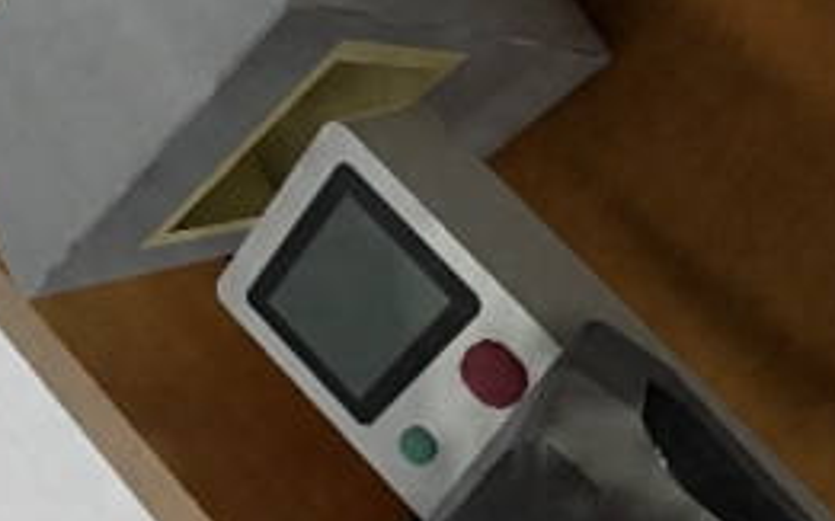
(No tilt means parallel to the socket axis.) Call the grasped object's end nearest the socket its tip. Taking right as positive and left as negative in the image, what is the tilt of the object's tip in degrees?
-13.1°

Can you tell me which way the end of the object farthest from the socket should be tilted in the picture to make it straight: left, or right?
Left

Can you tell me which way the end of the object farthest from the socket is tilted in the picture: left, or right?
Right

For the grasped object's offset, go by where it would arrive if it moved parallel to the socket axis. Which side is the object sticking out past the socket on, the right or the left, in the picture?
left

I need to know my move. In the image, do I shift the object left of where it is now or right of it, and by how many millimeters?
Right of it, 2 mm

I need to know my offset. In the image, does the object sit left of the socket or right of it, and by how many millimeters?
Left of it, 2 mm
